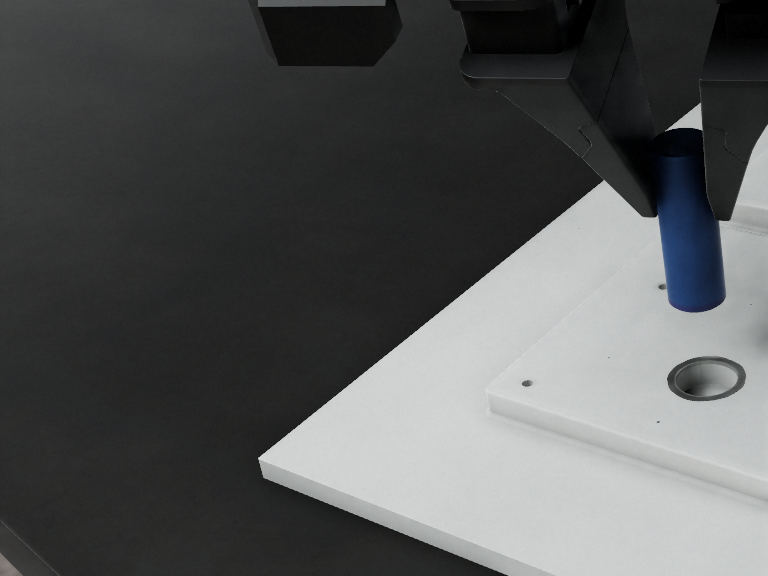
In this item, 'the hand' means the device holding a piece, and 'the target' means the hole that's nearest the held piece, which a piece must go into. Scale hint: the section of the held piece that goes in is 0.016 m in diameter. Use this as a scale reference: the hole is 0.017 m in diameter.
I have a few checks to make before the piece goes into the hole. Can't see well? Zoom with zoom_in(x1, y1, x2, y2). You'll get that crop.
zoom_in(338, 30, 768, 460)
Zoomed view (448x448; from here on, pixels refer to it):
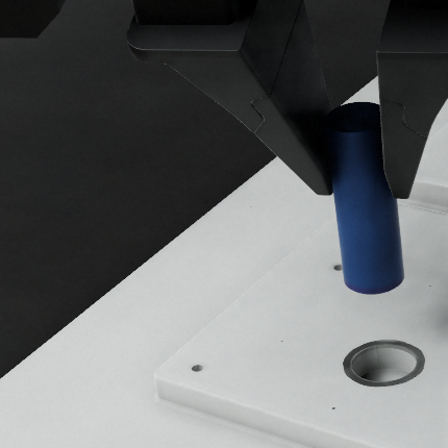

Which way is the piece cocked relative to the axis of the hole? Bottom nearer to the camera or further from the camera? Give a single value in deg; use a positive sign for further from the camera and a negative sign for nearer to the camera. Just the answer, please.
1

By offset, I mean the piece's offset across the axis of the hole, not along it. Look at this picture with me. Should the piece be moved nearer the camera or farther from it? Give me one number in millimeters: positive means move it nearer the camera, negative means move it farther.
+7.6 mm

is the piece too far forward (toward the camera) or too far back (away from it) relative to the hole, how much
too far back, 7.6 mm
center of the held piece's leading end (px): (374, 279)
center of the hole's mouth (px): (383, 363)
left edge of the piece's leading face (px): (343, 281)
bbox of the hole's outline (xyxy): [352, 345, 415, 381]
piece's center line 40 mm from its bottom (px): (361, 147)
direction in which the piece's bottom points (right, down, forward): [0.18, 0.84, 0.52]
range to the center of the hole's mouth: 47.5 cm
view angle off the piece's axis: 57 degrees
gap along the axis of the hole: 22.1 mm
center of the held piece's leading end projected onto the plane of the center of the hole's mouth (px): (380, 347)
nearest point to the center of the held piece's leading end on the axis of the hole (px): (377, 294)
